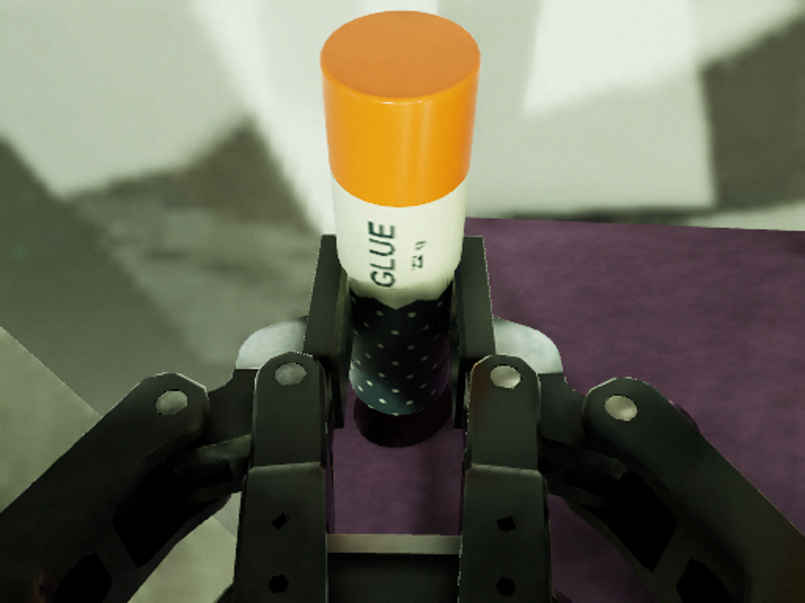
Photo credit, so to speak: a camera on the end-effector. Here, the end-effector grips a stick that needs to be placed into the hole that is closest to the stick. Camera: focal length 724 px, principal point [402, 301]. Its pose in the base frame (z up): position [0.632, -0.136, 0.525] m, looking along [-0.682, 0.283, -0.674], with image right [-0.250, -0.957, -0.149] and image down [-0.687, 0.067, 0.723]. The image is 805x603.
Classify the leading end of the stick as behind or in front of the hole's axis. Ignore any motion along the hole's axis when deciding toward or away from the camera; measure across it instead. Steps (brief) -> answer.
Leading end at [399, 372], hole at [403, 403]
Gap along the axis ≈ 4.9 mm
Pushed straight in, it lands at [404, 384]
Its miss has a component of 17.5 px away from the viewer
Scale that way ≈ 2.92 px/mm
Offset = 17.5 / 2.92 = 6.0 mm
=> Behind

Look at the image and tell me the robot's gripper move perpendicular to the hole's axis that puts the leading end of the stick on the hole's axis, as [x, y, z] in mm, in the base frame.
[0.0, -0.9, 6.2]

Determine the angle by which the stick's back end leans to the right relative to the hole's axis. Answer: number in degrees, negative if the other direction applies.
11

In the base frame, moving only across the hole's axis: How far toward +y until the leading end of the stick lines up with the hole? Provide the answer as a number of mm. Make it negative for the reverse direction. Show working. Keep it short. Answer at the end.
Move to the right ≈ -2.0 mm, along [0.00, -0.90, -0.45]
Move away from the viewer ≈ -6.0 mm, along [0.00, 0.45, -0.90]
y: -2.0 × -0.9 + -6.0 × 0.45 = -0.9 mm
=> -0.9

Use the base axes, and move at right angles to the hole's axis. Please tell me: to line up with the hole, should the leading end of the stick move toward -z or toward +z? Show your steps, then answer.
Move to the right ≈ -2.0 mm, along [0.00, -0.90, -0.45]
Move away from the viewer ≈ -6.0 mm, along [0.00, 0.45, -0.90]
z: -2.0 × -0.45 + -6.0 × -0.9 = 6.3 mm
=> +z

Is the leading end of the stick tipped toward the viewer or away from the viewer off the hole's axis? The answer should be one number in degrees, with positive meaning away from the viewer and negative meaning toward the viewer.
11

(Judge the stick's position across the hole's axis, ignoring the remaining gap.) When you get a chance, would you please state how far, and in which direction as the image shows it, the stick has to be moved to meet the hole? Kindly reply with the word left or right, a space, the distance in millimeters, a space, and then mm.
left 2.0 mm

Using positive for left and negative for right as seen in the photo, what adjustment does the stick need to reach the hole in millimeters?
+2.0 mm

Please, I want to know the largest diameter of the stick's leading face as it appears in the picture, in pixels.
99

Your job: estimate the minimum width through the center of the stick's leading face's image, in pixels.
83

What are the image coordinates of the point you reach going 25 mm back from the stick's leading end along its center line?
[398, 314]

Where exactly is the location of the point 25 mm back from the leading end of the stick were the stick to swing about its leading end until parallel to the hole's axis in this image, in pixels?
[372, 307]
